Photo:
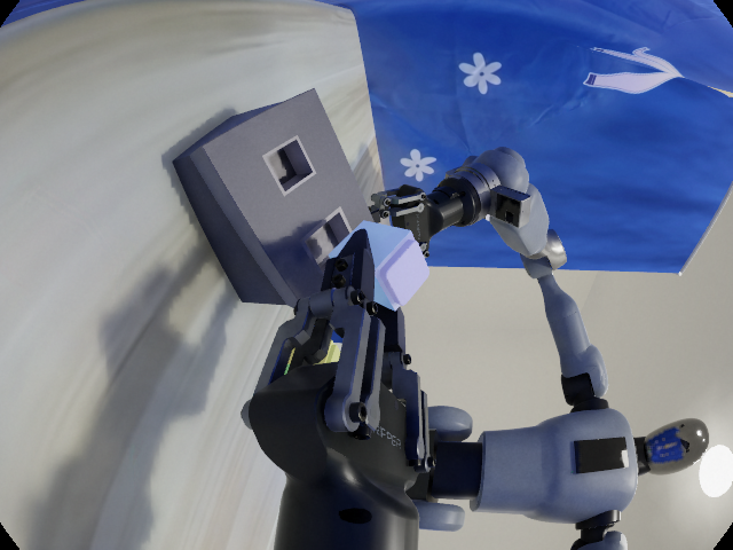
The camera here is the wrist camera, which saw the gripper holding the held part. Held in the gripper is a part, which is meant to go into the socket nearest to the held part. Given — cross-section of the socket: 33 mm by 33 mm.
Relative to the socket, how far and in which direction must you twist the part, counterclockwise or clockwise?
Twist it 5° clockwise.
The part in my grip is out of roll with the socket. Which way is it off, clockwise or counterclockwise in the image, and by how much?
Counterclockwise, by 5°.
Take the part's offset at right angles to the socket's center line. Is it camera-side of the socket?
No.
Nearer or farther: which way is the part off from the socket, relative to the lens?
Farther
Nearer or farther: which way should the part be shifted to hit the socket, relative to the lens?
Nearer
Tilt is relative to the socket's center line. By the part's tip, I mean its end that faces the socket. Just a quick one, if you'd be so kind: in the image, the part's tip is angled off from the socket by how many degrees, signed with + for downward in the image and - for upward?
-6°
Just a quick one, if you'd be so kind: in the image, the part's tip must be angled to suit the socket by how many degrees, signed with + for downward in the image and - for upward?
+6°
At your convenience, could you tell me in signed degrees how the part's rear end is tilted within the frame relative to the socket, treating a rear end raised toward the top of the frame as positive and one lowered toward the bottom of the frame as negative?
-6°
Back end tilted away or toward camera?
toward
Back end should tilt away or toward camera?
away
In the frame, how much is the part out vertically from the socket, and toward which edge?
3.4 mm, toward the bottom edge
